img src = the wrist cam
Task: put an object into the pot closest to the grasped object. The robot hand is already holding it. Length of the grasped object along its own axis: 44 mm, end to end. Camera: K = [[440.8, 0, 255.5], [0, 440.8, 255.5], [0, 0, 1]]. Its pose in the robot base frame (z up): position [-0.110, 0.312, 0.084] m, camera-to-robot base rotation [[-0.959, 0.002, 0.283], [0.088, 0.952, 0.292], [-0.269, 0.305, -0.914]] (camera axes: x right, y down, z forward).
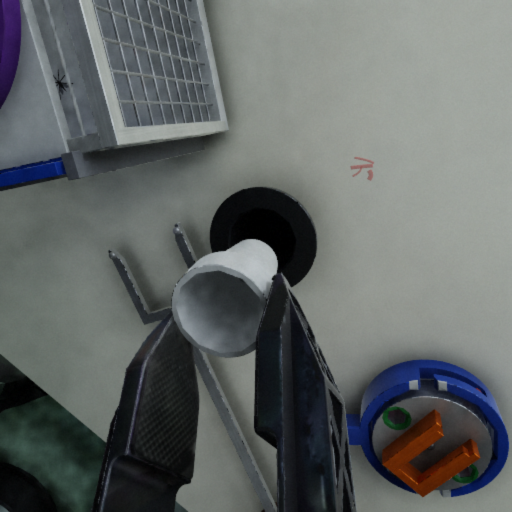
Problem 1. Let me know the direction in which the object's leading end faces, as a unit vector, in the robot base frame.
[0.03, -0.05, -1.00]
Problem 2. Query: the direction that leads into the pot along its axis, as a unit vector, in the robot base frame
[0.00, 0.00, -1.00]
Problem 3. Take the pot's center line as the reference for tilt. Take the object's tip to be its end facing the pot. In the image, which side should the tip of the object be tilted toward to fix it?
Right
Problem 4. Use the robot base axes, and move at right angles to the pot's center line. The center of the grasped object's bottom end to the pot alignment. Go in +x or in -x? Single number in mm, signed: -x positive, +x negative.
-2.4
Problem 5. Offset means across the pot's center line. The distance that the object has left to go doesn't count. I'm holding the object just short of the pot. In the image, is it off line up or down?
down
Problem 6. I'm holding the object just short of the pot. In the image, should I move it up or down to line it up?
up
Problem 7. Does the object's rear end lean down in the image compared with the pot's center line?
Yes
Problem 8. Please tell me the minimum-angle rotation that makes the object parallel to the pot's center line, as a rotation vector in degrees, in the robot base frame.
[3, 2, 0]
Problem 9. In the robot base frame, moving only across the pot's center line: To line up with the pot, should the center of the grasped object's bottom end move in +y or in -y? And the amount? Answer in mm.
-y, 2.1 mm
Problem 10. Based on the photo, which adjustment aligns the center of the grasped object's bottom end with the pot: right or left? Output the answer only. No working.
Left
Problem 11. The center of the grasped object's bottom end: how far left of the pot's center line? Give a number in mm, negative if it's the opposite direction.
-2.6
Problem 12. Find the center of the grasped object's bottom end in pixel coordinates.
(253, 262)
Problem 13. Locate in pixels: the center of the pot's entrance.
(261, 242)
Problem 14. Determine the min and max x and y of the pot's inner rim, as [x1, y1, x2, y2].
[229, 209, 294, 274]
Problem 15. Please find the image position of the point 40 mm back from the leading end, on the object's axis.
(223, 307)
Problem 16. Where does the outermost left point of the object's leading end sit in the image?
(229, 260)
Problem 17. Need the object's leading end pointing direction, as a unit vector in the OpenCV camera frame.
[0.24, -0.35, 0.91]
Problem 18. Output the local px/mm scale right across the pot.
2.1
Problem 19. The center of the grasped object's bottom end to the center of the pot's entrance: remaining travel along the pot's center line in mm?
22.1 mm
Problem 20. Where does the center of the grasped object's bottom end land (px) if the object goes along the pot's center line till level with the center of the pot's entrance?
(266, 246)
